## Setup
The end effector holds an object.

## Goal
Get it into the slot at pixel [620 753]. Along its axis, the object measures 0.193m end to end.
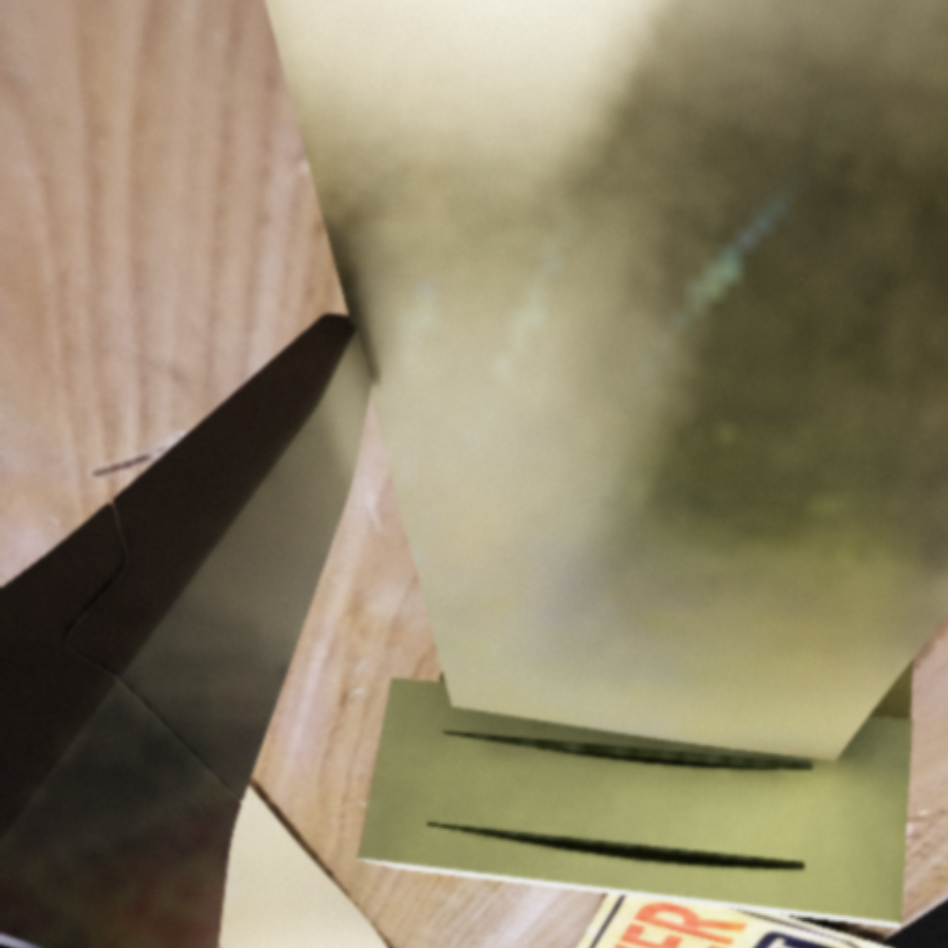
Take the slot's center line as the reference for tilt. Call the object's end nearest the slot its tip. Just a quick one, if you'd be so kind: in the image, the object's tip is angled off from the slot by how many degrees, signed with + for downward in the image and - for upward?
+6.2°
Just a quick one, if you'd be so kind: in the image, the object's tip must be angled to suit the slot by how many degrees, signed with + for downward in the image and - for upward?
-6.2°
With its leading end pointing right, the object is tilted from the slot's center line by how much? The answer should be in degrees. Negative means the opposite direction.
-14.7
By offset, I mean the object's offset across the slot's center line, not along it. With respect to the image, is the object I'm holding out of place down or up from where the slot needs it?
up
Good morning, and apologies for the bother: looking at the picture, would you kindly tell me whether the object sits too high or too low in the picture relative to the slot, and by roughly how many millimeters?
Too high, by 1.8 mm
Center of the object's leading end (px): (643, 734)
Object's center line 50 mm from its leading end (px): (664, 644)
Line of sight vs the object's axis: 18.0°
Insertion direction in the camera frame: [0.19, 0.30, 0.93]
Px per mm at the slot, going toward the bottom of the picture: 4.6
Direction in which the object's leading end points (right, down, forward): [-0.07, 0.41, 0.91]
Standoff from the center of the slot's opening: 0.0104 m
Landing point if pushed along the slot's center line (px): (652, 744)
